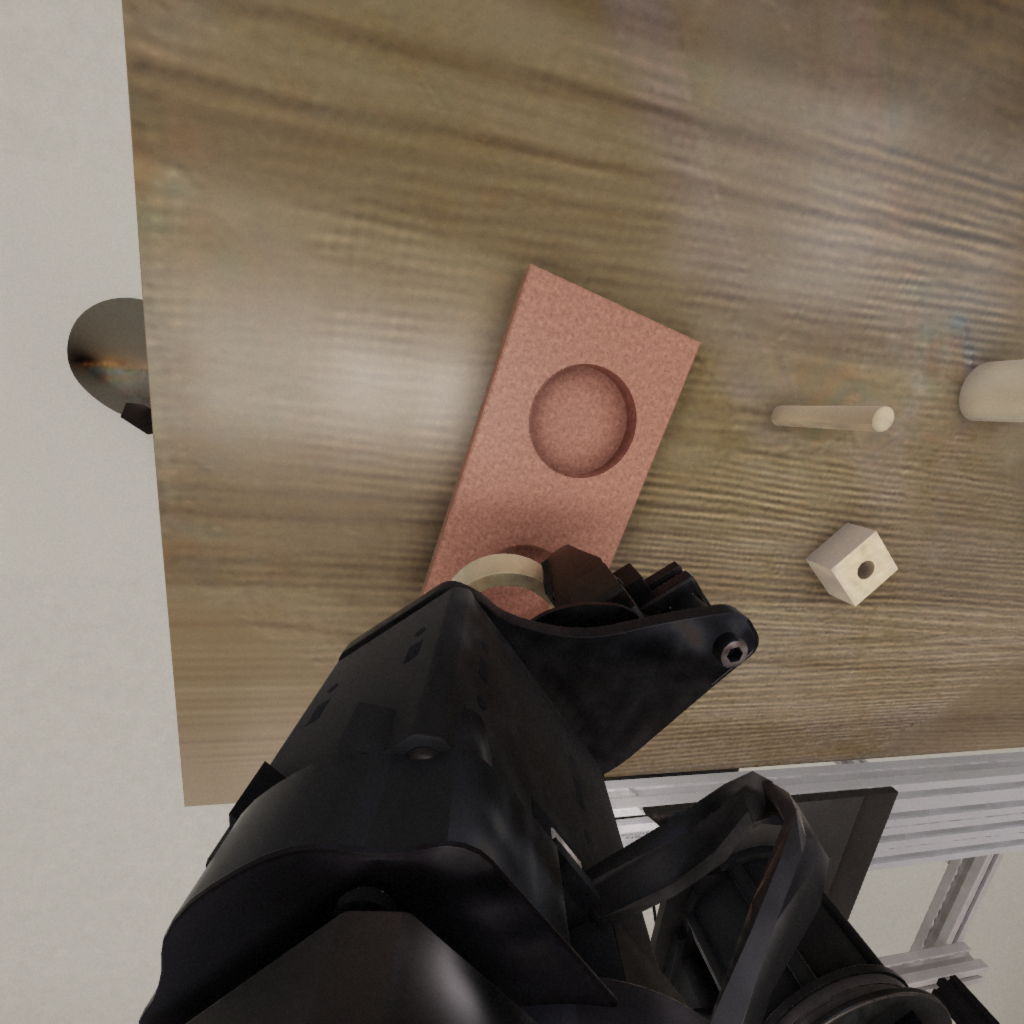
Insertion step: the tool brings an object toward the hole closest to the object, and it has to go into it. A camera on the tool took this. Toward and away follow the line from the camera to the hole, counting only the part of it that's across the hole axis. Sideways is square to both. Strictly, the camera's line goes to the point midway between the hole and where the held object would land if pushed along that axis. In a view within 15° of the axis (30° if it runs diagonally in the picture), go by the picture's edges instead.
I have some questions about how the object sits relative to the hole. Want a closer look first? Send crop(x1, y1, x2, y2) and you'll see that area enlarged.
crop(310, 460, 610, 760)
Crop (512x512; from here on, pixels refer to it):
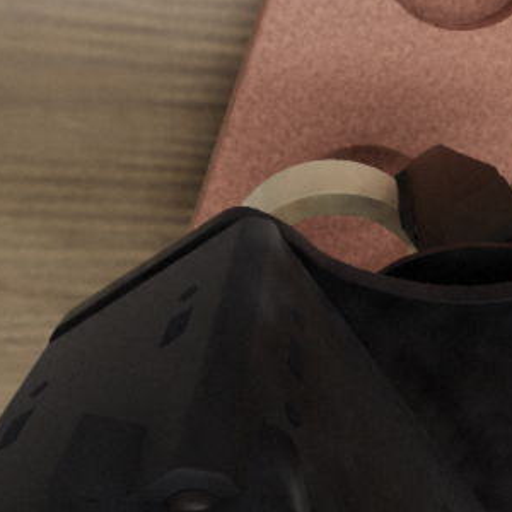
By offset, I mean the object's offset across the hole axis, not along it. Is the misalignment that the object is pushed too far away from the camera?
No
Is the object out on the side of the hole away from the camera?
No
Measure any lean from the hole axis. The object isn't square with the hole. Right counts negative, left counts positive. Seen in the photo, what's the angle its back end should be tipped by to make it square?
-7°
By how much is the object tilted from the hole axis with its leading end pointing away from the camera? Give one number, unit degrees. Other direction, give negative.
0
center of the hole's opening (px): (359, 228)
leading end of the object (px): (330, 251)
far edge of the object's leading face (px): (364, 332)
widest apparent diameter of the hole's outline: 178 px
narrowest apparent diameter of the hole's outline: 159 px
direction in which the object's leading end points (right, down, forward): [-0.07, -0.29, 0.95]
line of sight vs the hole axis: 28°
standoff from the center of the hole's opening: 0.0334 m
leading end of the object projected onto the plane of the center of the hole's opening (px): (307, 188)
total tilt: 7°
